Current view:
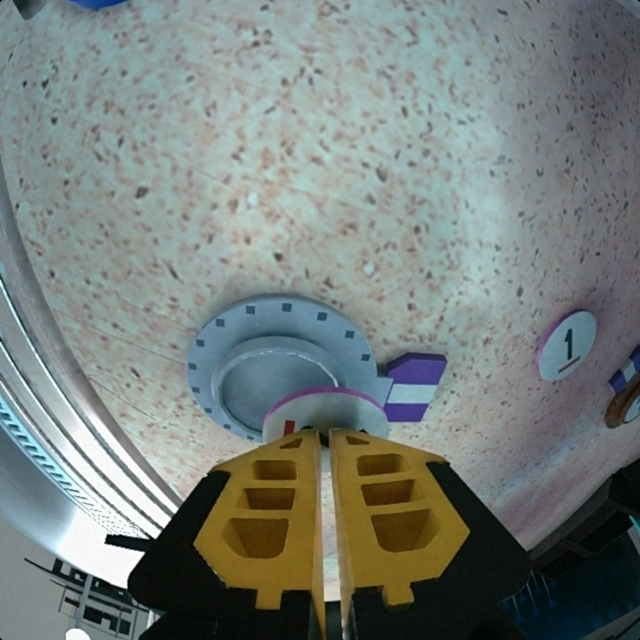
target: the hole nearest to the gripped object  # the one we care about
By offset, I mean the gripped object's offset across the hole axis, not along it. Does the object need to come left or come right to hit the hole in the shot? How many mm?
Left, 15.5 mm

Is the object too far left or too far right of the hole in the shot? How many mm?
Right, 15.5 mm

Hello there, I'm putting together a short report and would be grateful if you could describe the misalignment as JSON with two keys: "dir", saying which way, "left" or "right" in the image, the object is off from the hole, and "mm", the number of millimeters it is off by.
{"dir": "right", "mm": 15.5}

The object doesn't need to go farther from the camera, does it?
No, it doesn't.
